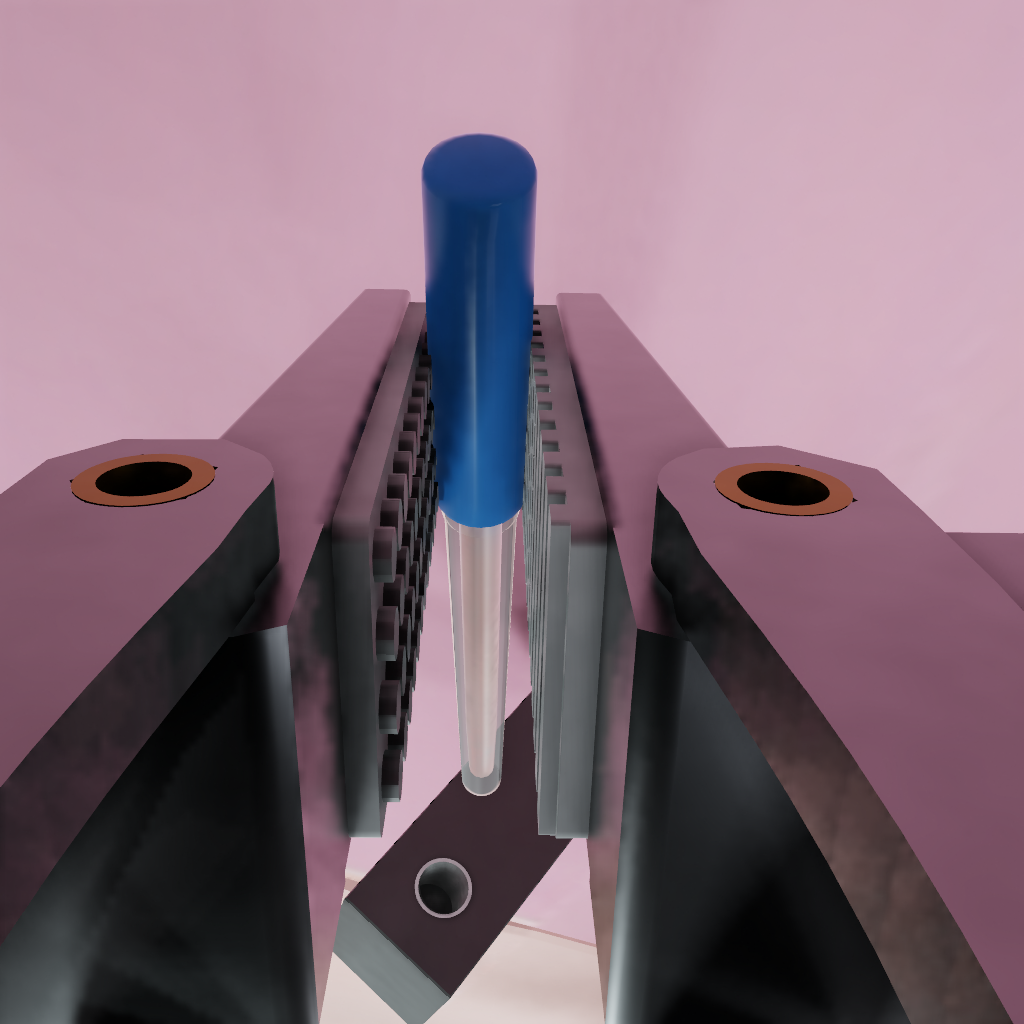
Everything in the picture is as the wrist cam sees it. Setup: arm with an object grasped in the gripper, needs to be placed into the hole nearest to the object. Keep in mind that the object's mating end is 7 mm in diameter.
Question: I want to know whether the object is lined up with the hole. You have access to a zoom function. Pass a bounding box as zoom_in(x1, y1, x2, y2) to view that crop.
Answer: zoom_in(360, 670, 650, 960)
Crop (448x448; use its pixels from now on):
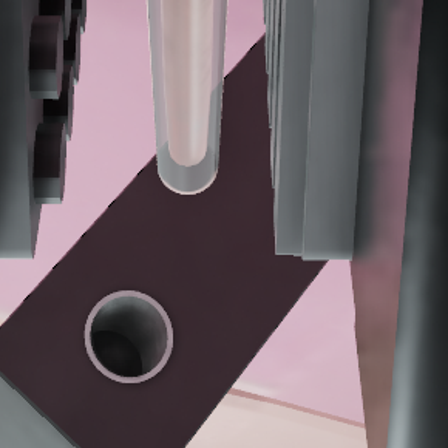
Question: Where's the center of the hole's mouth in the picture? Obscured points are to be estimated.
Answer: [129, 336]
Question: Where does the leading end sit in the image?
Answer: [187, 168]
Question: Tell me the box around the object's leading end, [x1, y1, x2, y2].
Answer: [157, 139, 218, 197]
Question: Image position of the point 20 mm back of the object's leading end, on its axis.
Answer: [187, 95]
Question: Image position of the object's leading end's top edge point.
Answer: [188, 139]
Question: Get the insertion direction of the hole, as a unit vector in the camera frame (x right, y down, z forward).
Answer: [-0.25, 0.56, 0.79]
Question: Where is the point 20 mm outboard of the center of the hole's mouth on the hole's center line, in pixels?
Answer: [163, 288]
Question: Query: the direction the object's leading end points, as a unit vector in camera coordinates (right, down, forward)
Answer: [-0.02, 0.58, 0.81]
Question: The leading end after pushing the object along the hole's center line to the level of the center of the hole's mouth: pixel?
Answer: [131, 258]
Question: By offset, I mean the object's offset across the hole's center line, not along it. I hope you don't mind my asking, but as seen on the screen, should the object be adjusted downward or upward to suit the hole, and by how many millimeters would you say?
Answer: Downward, 10 mm
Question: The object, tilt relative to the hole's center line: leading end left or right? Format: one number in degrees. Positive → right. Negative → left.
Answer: 13
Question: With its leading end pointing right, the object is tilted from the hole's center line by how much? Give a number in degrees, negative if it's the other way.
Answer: 13
